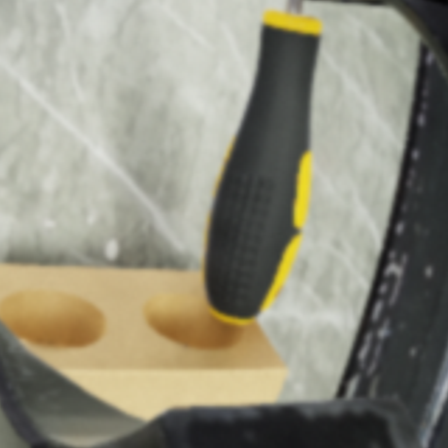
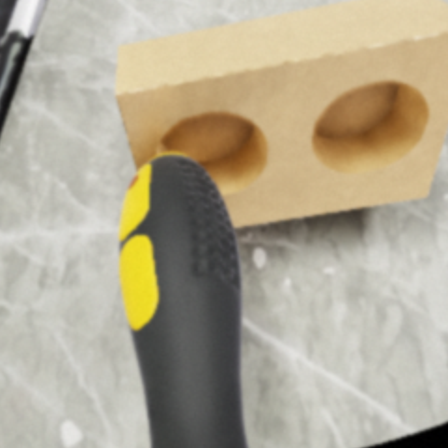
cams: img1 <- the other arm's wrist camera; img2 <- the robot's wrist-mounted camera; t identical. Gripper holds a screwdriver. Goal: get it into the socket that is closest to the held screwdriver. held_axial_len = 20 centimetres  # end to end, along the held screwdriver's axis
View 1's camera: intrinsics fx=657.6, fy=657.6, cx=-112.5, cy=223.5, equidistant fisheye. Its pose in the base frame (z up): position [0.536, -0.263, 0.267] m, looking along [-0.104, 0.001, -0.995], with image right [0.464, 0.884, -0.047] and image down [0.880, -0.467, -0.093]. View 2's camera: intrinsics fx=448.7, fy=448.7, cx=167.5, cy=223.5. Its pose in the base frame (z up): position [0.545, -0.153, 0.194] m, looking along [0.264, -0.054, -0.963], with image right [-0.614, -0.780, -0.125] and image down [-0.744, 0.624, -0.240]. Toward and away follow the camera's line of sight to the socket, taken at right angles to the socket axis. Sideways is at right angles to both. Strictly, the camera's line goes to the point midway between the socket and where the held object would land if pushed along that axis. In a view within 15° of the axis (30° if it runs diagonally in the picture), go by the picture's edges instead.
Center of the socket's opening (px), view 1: [193, 319]
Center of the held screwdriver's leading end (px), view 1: [232, 312]
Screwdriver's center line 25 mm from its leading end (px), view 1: [250, 247]
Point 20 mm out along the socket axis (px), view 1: [207, 268]
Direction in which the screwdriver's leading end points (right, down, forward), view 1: [-0.01, 0.91, 0.42]
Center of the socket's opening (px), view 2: [212, 157]
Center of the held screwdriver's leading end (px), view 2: [169, 171]
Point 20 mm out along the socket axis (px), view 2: [221, 197]
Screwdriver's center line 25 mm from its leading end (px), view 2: [175, 226]
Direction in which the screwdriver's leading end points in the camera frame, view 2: [-0.06, -0.71, 0.70]
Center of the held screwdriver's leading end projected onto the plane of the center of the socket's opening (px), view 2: [169, 165]
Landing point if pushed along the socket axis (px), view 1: [230, 319]
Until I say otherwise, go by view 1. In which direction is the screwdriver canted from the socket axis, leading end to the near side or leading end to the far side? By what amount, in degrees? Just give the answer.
Near side, 1°
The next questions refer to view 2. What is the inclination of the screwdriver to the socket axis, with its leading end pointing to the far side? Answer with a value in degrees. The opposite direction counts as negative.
-2
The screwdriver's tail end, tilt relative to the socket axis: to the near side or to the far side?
Far side
